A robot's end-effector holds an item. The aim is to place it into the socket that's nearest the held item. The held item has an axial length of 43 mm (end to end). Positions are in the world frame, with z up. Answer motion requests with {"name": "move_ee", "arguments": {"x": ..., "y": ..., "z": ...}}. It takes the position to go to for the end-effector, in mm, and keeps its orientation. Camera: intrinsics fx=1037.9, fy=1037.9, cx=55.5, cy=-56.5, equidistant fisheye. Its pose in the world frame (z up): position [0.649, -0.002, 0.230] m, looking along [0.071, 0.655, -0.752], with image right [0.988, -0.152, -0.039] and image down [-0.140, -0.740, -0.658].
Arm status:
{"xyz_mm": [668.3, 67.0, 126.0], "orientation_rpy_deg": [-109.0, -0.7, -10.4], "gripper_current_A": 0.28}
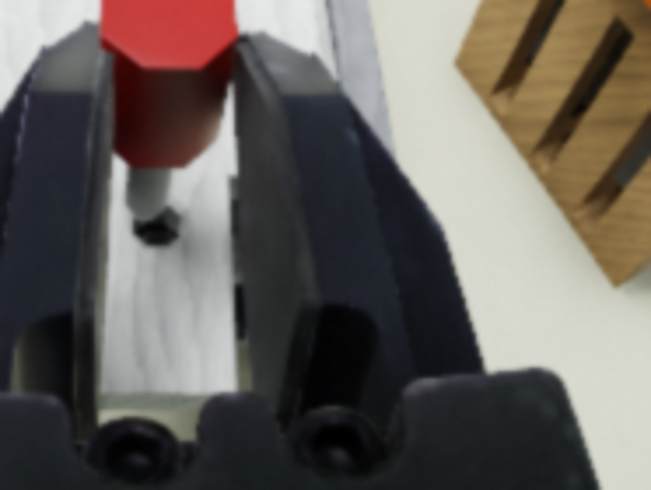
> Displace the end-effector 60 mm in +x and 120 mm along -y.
{"name": "move_ee", "arguments": {"x": 728.3, "y": -53.0, "z": 126.0}}
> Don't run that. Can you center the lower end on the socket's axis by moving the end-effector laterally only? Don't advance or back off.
{"name": "move_ee", "arguments": {"x": 670.9, "y": 68.7, "z": 126.0}}
